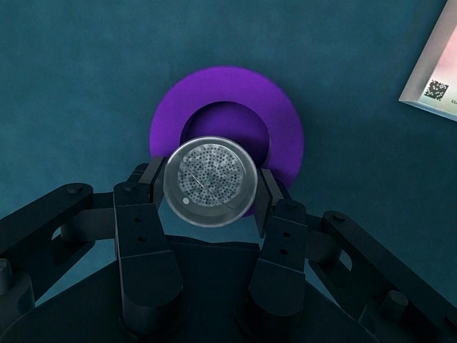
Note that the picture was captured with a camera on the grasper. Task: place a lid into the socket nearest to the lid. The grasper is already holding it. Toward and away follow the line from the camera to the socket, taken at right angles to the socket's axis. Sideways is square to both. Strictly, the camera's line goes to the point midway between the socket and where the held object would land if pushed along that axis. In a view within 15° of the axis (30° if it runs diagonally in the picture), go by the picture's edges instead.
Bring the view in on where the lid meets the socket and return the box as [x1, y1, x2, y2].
[110, 60, 340, 290]
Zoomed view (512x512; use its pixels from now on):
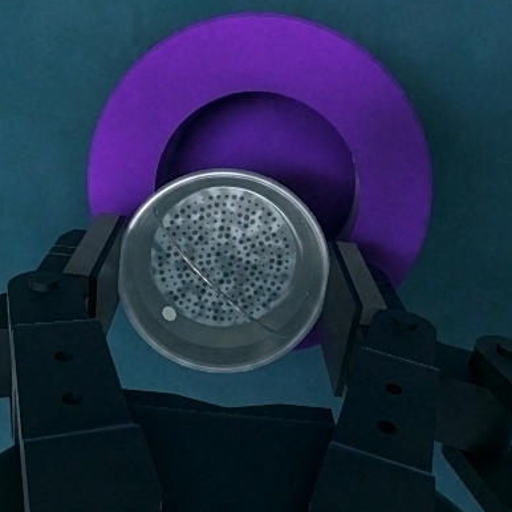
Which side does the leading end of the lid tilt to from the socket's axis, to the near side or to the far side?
far side
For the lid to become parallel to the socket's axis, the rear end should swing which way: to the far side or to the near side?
far side
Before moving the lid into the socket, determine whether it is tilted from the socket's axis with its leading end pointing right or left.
left
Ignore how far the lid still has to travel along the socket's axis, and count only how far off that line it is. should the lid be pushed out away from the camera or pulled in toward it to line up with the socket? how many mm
pulled in toward the camera, 18.0 mm
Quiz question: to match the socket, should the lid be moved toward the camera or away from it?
Toward it
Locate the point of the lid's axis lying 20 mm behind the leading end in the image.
[224, 282]
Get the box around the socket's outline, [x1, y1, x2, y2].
[155, 92, 359, 293]
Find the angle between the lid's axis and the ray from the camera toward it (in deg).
16
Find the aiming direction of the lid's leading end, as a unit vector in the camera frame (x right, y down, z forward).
[-0.07, -0.26, 0.96]
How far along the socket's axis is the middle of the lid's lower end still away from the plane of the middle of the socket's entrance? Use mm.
Hard to tell when looking along the axis: probably 0 to 17 mm. A side view would settle it.
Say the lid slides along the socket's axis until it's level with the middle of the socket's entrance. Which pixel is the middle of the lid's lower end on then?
[225, 255]
